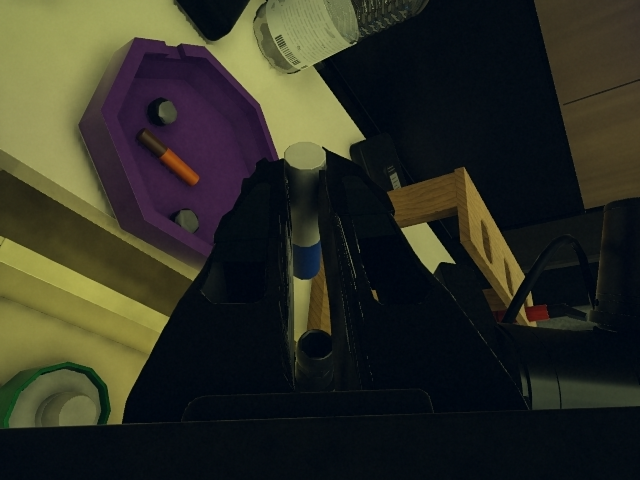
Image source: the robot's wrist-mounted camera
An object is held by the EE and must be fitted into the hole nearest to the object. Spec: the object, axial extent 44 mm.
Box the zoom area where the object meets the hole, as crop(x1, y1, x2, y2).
crop(200, 170, 440, 410)
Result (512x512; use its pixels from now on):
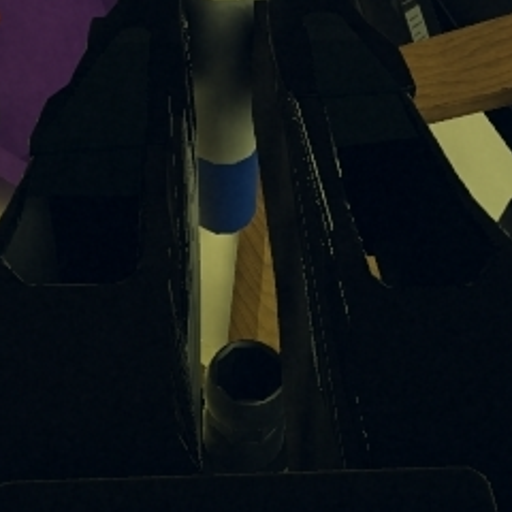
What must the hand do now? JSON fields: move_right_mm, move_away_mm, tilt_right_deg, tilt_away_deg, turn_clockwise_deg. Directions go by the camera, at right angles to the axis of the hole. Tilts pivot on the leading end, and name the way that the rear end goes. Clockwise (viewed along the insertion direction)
{"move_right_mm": 4.7, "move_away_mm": -1.8, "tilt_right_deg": 1, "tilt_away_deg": 11, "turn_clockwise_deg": 0}
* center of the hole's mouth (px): [247, 371]
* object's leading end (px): [223, 210]
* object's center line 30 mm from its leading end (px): [223, 62]
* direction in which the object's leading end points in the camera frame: [-0.03, 0.59, 0.80]
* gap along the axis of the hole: 35 mm
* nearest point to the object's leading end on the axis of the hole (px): [257, 221]
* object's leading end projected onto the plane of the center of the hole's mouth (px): [219, 360]
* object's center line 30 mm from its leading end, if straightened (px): [228, 28]
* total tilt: 11 degrees
